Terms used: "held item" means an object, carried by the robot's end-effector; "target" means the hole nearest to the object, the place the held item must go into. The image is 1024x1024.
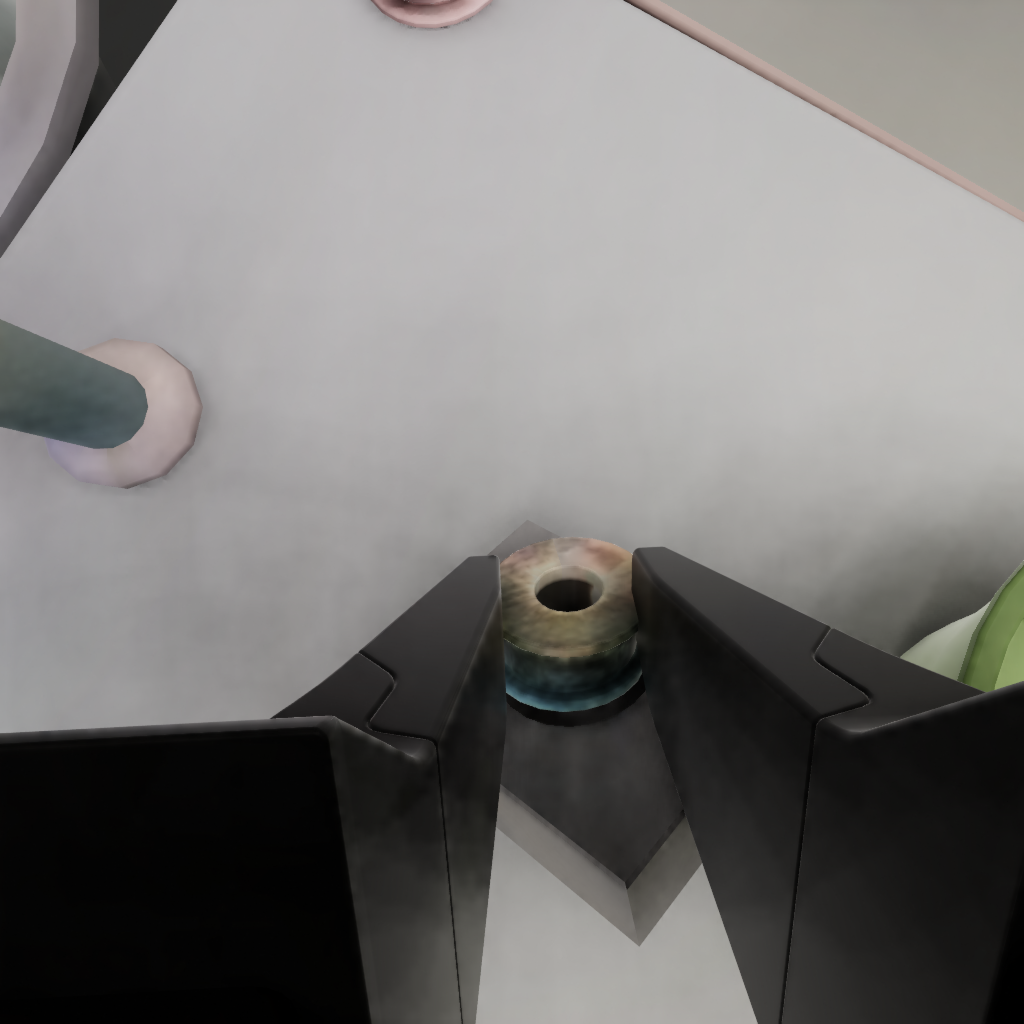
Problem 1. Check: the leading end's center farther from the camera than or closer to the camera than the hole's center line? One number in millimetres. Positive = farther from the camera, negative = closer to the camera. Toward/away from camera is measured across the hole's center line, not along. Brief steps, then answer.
Leading end at (567, 650), hole at (574, 655)
Gap along the axis ≈ 4.8 mm
Pushed straight in, it lands at (572, 670)
Its miss has a component of 15.0 px closer to the camera
Scale that way ≈ 5.54 px/mm
Offset = 15.0 / 5.54 = 2.7 mm
Final answer: -2.7

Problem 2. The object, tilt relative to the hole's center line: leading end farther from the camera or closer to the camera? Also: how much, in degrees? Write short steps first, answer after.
If it were straight, the object would be seen about 39° from end-on
It's seen about 44° from end-on
Its rear end leans 44 - 39 = 5° farther from the camera, so its leading end points closer to the camera
Final answer: closer, 5°

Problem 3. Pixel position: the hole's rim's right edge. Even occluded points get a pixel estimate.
(656, 636)

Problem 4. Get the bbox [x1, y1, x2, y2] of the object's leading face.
[487, 596, 649, 713]

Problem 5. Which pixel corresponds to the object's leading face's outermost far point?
(554, 596)

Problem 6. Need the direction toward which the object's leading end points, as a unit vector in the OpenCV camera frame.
[0.09, 0.80, 0.59]

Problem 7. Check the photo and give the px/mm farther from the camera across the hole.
5.4

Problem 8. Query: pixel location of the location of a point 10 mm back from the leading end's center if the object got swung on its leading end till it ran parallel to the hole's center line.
(556, 603)

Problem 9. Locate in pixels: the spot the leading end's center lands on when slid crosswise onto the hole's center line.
(569, 634)
